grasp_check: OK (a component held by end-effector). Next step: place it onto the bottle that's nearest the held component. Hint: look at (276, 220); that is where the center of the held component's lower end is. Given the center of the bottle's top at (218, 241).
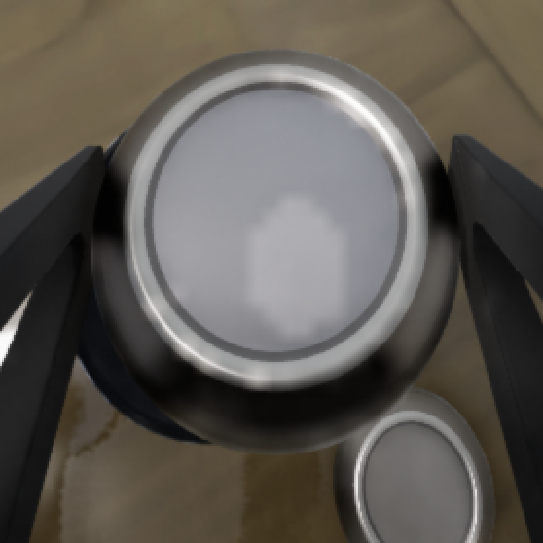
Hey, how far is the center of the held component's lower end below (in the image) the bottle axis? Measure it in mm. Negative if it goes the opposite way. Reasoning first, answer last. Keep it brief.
Leading end at (276, 220), bottle at (218, 241)
Gap along the axis ≈ 7.0 mm
Pushed straight on, it lands at (276, 225)
Its miss has a component of 16.2 px toward the top of the picture
Scale that way ≈ 5.82 px/mm
Offset = 16.2 / 5.82 = 2.8 mm
Answer: -2.8
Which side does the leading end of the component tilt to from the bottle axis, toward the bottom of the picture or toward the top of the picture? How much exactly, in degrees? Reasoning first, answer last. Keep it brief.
Leading end at (276, 220)
10 mm back along its center line: (275, 206)
If it were straight, that would be at (275, 213)
The difference has a component of 7.0 px toward the top of the picture
At about 6.49 px/mm, that's 7.0 / 6.49 = 1.1 mm
Its tail end leans asin(1.1 / 10) = 6° that way, so its leading end points toward the bottom of the picture
Answer: Down, 6°
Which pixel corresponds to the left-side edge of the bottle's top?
(60, 241)
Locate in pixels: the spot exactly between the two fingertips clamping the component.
(276, 167)
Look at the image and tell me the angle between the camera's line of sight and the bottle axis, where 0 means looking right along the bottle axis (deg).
8°
